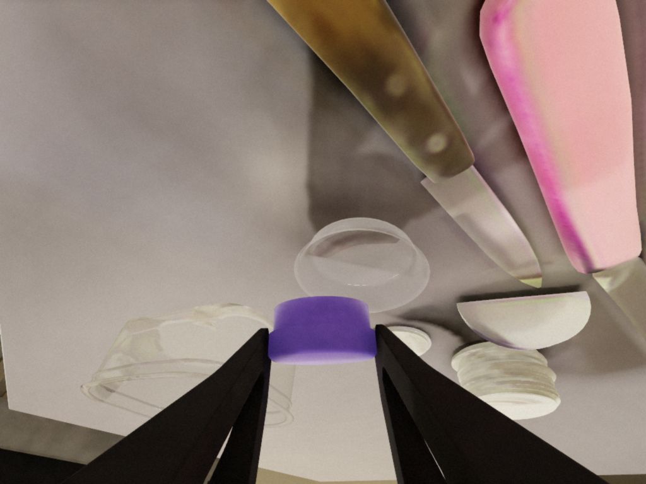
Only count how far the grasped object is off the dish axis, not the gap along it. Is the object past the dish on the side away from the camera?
No
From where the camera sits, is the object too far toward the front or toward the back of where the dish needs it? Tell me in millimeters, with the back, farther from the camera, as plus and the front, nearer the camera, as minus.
-2 mm
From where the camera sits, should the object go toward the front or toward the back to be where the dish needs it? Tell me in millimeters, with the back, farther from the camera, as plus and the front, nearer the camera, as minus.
+2 mm
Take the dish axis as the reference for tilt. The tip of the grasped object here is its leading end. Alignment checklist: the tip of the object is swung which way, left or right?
left
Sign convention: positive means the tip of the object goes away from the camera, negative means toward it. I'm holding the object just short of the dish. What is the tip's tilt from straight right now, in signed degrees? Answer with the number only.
-17
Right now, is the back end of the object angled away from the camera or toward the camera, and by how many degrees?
Away from the camera, 17 degrees
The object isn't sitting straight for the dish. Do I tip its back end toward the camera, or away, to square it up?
Toward
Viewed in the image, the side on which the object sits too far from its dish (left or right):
Left
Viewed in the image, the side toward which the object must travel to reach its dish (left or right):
Right
